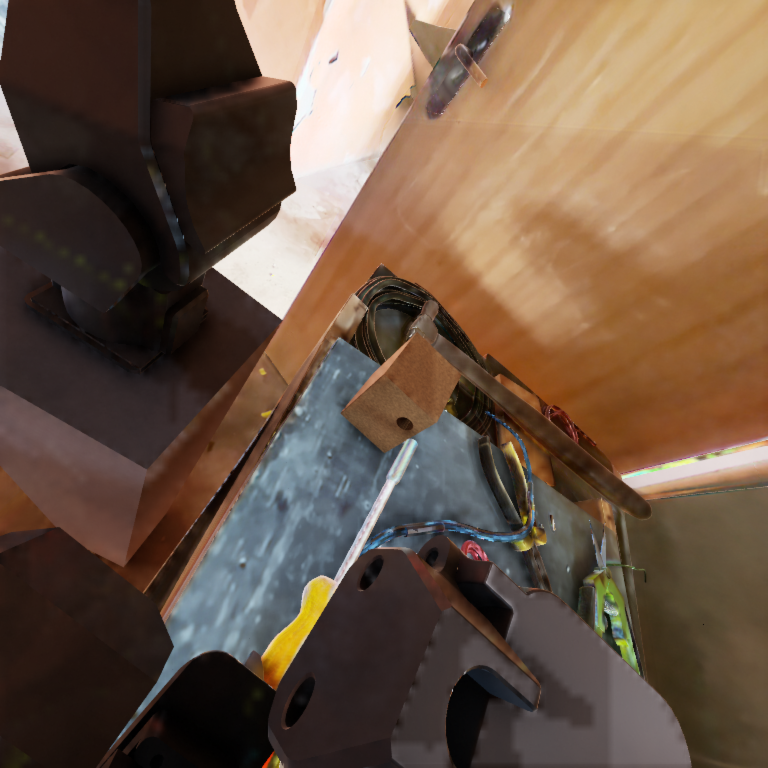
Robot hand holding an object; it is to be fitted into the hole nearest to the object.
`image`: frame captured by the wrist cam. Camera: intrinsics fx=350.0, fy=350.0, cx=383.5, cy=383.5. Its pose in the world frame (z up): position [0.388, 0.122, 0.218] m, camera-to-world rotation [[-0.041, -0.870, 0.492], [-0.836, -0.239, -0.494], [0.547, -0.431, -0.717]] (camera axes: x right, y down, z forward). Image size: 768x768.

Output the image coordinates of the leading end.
(412, 442)
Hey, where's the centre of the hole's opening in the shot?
(404, 423)
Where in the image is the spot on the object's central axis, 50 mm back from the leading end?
(378, 503)
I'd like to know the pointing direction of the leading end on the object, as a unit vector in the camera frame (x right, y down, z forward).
[0.44, -0.58, 0.68]
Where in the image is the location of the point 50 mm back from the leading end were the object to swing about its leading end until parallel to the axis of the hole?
(378, 502)
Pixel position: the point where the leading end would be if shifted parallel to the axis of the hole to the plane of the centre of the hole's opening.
(416, 435)
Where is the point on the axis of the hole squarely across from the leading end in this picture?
(400, 430)
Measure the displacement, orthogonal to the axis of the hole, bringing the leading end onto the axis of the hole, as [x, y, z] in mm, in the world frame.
[6.5, 9.5, 0.6]
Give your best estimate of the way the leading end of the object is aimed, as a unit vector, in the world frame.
[0.82, -0.57, 0.01]
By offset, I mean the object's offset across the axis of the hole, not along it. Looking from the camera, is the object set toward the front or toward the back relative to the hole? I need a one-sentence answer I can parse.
It is set toward the back.
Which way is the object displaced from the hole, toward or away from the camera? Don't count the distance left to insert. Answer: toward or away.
away
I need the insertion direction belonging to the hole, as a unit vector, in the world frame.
[0.82, -0.57, 0.00]
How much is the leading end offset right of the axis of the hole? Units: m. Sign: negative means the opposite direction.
0.011
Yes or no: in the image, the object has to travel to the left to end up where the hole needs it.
Yes
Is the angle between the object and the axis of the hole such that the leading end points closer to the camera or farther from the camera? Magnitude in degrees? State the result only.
0°
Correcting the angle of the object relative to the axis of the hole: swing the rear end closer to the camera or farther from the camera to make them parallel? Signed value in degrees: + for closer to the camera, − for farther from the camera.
0
